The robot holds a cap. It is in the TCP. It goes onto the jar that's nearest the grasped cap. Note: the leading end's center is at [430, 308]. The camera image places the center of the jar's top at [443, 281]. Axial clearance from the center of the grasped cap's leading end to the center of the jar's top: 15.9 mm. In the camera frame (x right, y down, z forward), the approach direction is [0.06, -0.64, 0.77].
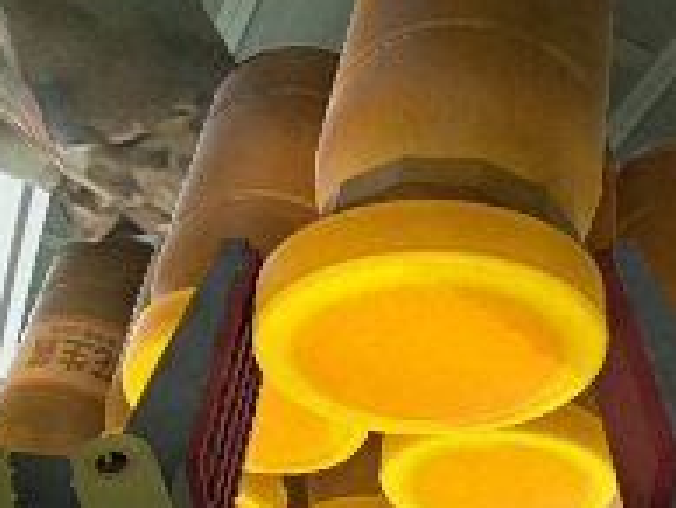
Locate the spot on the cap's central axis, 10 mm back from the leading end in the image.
[430, 359]
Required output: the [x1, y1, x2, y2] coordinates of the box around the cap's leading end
[255, 200, 604, 388]
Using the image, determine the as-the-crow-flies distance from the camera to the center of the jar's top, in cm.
18.4 cm
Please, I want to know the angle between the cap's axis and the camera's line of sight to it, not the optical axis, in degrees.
58
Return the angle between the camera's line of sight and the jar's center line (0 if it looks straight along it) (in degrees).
49
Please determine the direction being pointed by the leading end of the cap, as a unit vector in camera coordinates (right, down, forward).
[-0.02, -0.73, 0.69]
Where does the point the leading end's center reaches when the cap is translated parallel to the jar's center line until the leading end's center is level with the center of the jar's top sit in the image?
[437, 239]
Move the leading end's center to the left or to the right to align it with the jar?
Right
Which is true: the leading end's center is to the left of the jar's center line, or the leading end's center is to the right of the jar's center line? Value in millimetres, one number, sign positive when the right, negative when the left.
-1.9
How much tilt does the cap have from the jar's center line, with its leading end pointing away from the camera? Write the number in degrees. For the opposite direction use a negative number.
-6
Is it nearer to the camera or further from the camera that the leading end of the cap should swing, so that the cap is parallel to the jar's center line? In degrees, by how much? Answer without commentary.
6° further
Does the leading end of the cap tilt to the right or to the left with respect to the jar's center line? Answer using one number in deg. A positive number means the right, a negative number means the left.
-5
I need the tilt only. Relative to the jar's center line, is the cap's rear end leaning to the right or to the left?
Right
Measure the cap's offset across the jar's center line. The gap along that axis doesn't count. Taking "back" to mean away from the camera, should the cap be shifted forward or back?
back
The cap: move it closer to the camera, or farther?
Farther
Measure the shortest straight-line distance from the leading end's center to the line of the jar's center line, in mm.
11.5
